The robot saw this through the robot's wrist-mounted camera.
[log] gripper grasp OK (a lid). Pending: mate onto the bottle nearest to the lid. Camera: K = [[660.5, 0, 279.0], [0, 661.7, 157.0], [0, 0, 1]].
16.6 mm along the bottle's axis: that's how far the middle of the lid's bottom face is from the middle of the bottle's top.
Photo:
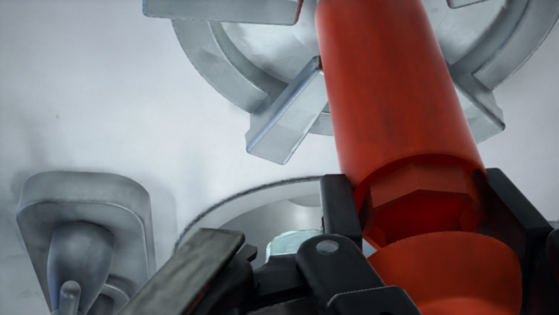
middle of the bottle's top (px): [423, 226]
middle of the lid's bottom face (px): [433, 278]
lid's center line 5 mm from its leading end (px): [437, 299]
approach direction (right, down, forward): [-0.02, -0.76, 0.65]
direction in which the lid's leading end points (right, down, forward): [-0.01, -0.75, 0.66]
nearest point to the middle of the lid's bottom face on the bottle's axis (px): [436, 290]
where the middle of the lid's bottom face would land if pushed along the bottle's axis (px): [420, 214]

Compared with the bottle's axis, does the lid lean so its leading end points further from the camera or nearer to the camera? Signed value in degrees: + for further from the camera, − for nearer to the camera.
1

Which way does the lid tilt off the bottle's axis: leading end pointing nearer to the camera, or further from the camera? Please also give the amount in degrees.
further, 1°

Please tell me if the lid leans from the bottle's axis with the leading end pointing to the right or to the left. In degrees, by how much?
0°

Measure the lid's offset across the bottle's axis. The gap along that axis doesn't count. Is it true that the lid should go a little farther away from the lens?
Yes

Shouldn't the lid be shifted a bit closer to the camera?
No
